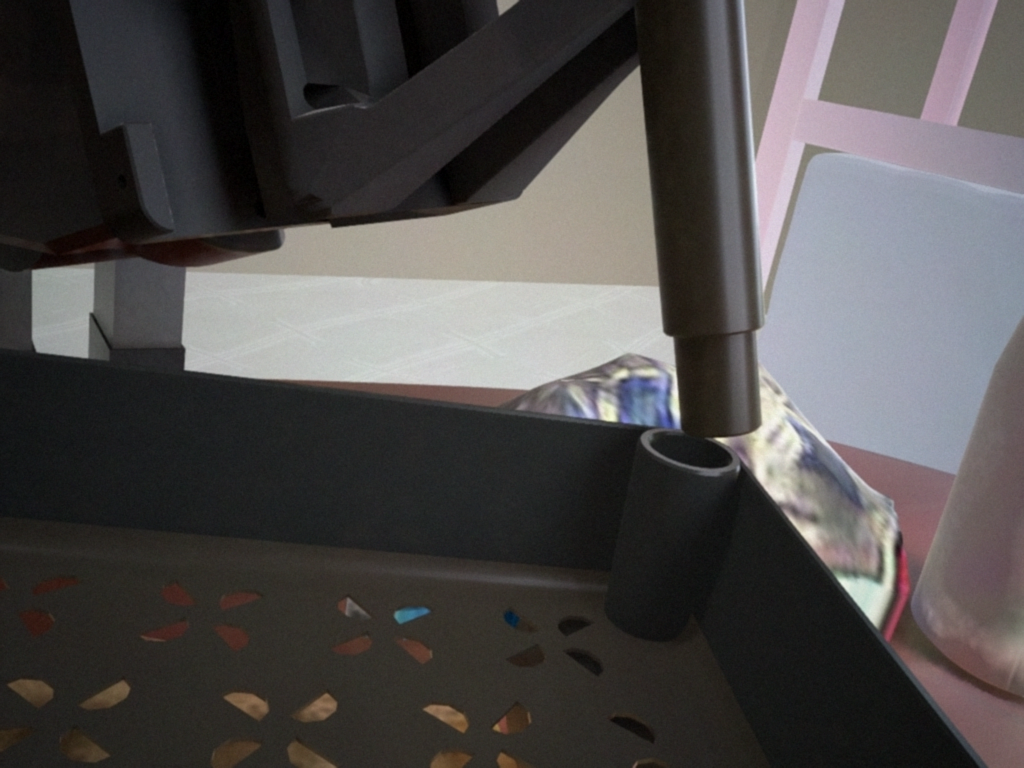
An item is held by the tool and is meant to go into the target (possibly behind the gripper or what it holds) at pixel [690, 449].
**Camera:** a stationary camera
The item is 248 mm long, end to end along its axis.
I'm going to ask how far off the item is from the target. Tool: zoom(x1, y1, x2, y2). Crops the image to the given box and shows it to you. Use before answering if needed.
zoom(520, 130, 920, 530)
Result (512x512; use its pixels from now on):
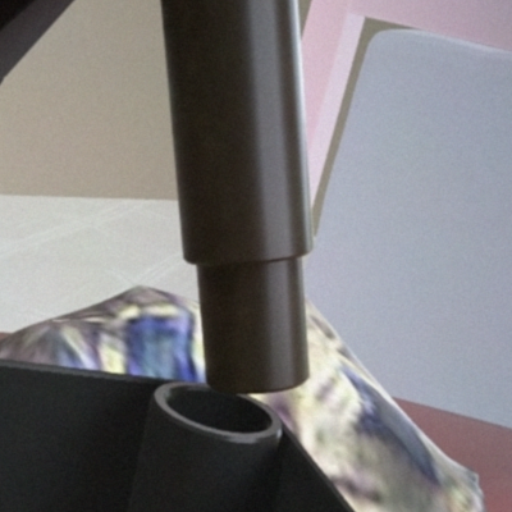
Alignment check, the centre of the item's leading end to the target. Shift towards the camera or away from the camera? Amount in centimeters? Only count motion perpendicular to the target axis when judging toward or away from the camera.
Towards, 0.13 cm
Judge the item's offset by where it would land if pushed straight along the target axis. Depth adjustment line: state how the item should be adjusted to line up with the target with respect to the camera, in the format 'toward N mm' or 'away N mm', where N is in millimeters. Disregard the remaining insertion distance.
toward 1.3 mm
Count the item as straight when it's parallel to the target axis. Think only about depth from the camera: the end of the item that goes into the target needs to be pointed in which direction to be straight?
Away from the camera
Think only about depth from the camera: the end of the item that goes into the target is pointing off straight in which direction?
Toward the camera
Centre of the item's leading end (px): x=257, y=382
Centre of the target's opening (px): x=217, y=408
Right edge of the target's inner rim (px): x=269, y=423
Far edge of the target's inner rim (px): x=222, y=391
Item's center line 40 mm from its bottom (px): x=234, y=77
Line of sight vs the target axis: 69°
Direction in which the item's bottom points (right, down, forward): [0.12, 0.98, 0.18]
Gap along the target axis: 0.47 cm
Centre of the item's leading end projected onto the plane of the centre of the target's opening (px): x=249, y=413
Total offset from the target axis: 0.44 cm
